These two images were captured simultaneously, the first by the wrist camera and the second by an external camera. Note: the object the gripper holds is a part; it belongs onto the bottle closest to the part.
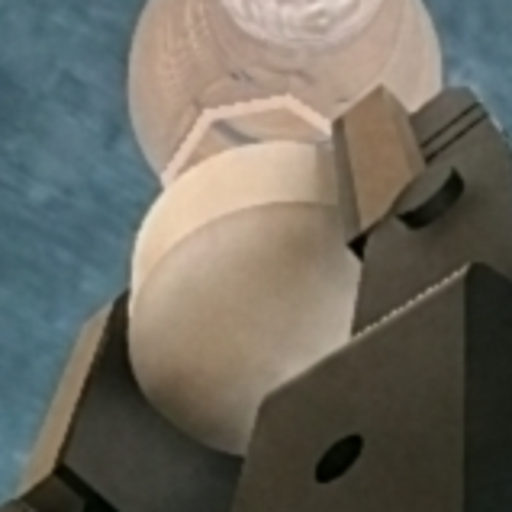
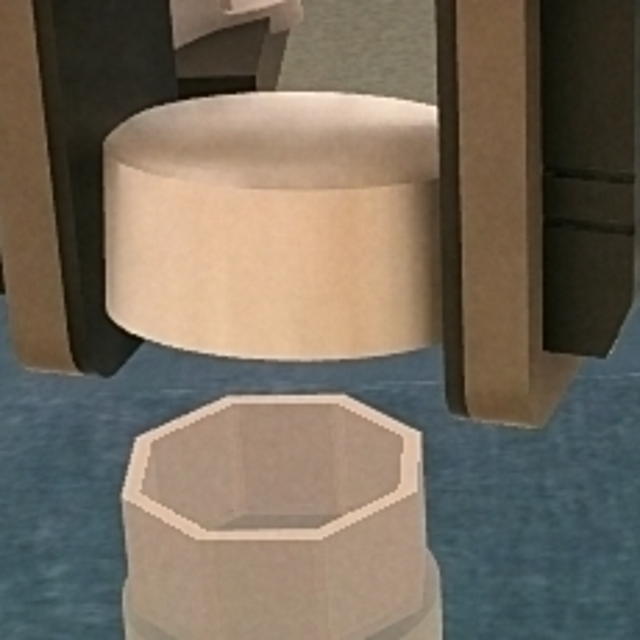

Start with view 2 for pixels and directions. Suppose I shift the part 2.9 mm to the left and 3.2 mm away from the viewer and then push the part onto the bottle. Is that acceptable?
Not yet. That move goes the wrong way. Swing the part's back end 4° to the left and 10° toward the viewer, pivoting on its leading end. Move the part 2.9 mm to the left and 3.2 mm toward the viewer. Then slide it straight on.
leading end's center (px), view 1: [275, 271]
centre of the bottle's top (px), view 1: [267, 197]
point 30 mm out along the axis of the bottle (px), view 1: [250, 305]
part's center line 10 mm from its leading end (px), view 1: [283, 323]
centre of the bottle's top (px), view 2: [273, 464]
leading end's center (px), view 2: [298, 303]
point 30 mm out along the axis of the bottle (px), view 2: [247, 118]
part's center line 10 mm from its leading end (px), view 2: [299, 180]
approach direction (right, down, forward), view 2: [0.06, 0.89, 0.45]
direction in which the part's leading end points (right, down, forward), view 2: [-0.01, 0.96, 0.29]
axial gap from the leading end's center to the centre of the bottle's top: 12.6 mm
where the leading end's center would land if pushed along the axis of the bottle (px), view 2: [308, 442]
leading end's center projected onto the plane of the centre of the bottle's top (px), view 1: [280, 229]

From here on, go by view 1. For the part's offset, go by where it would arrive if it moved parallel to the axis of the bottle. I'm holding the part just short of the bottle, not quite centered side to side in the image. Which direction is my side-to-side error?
Rightward.

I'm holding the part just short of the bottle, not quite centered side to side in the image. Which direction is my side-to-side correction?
Leftward.
